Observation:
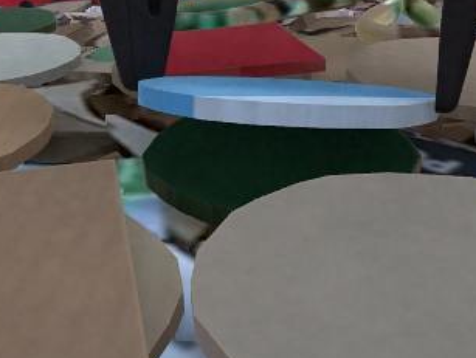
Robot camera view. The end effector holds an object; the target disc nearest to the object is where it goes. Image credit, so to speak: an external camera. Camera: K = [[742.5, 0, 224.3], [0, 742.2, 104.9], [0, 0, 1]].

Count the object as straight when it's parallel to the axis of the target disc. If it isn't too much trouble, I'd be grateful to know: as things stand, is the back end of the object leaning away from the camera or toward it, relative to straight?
Away
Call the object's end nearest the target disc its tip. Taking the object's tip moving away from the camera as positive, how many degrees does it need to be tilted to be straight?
15°
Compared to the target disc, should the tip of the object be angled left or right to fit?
Right.
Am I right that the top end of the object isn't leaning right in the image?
No
